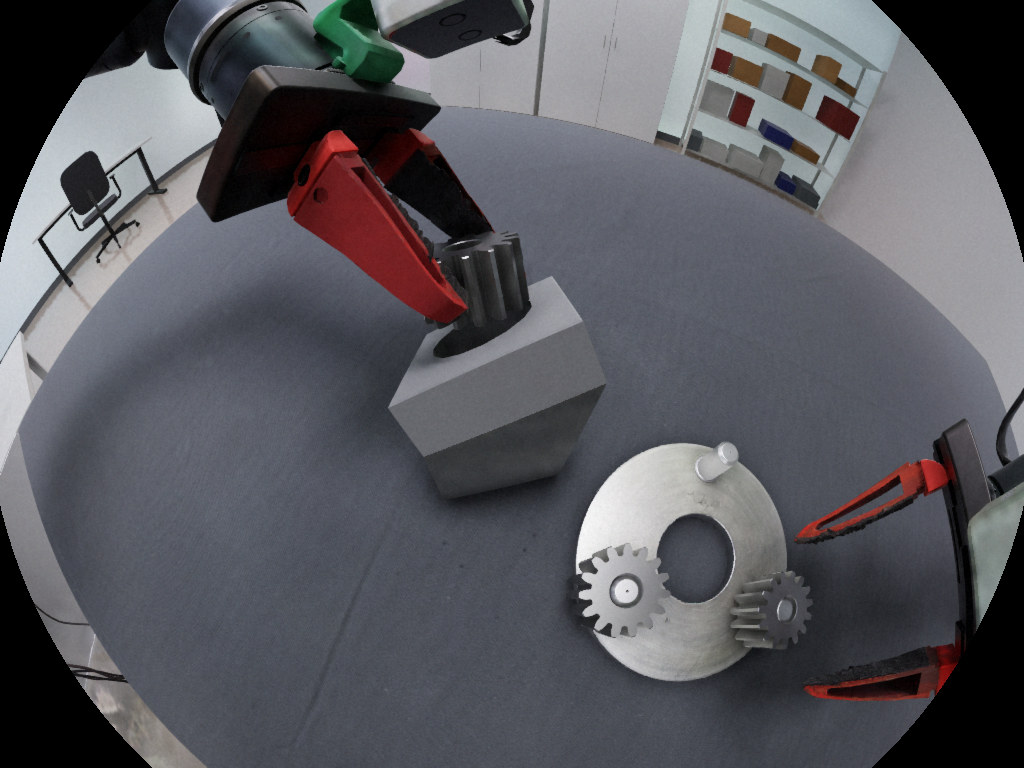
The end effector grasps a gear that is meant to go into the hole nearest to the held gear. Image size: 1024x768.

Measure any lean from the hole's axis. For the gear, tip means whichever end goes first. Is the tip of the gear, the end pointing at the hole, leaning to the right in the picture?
No
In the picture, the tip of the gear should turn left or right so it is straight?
right
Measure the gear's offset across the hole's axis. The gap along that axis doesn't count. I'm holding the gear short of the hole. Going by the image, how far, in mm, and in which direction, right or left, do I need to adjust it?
2.3 mm, left
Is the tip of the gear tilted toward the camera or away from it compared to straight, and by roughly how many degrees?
Away from the camera, 9.6°
